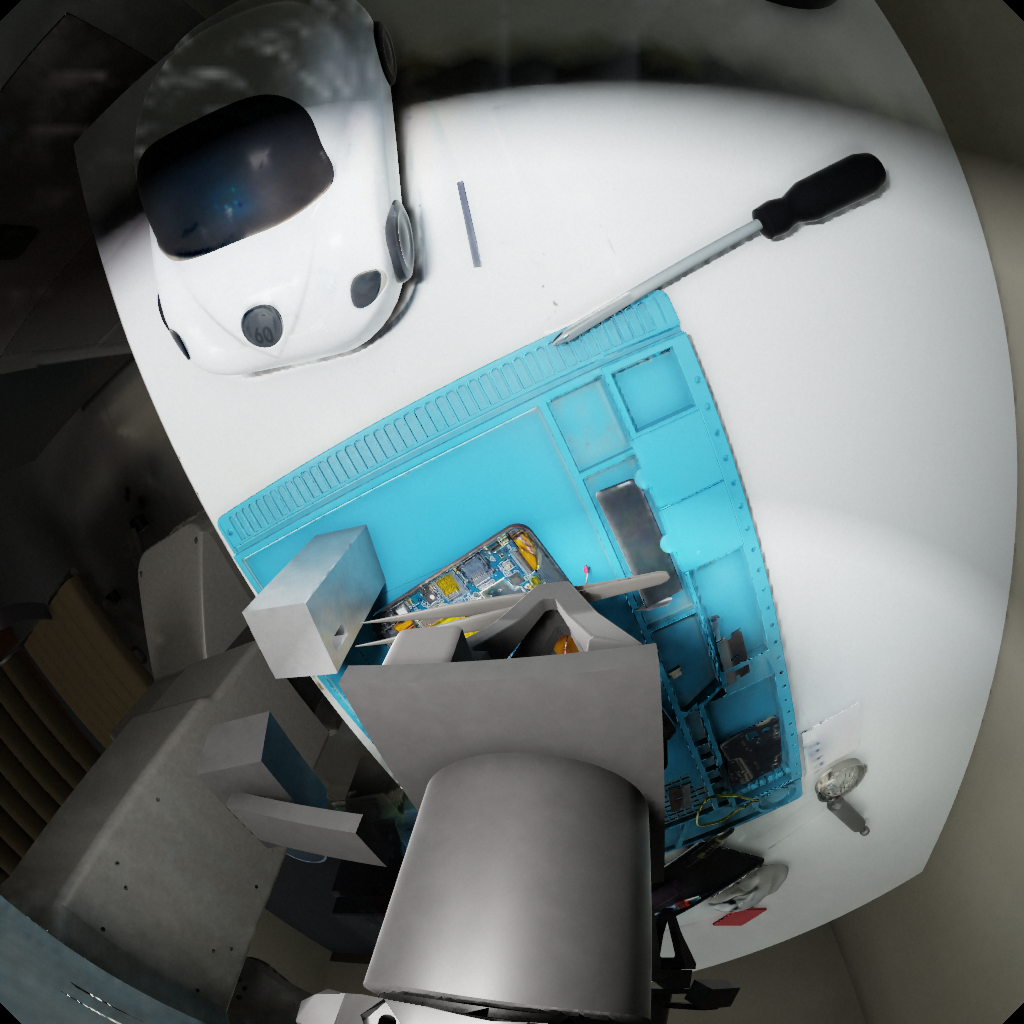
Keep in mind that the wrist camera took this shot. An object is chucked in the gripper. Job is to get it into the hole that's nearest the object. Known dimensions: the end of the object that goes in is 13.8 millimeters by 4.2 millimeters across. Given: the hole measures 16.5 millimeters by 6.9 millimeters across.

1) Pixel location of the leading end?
x=357, y=634
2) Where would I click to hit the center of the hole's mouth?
x=340, y=636
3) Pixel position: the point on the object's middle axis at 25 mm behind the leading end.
x=410, y=626
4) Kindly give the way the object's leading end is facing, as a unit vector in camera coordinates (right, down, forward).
[-0.98, 0.21, 0.07]
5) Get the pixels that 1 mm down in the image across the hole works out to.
2.2
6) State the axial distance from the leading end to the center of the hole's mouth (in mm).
11
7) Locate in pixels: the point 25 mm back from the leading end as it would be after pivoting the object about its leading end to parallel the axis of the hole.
x=410, y=627
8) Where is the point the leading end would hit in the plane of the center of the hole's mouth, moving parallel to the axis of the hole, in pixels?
x=335, y=637
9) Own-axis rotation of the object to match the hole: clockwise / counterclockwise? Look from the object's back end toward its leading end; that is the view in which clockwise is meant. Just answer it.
clockwise
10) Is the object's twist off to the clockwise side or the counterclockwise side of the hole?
counterclockwise
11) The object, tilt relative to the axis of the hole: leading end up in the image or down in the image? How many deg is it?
1° down
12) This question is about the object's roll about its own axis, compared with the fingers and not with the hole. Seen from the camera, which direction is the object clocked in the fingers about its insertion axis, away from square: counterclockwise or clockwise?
counterclockwise
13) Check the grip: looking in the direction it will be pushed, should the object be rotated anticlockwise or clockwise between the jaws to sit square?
It should be rotated clockwise between the jaws.
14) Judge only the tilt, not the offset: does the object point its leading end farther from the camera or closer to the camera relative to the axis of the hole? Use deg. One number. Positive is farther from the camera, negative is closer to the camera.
-1
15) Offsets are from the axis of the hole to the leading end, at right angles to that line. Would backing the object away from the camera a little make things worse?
No
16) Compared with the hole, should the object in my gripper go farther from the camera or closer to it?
It should go farther from the camera.
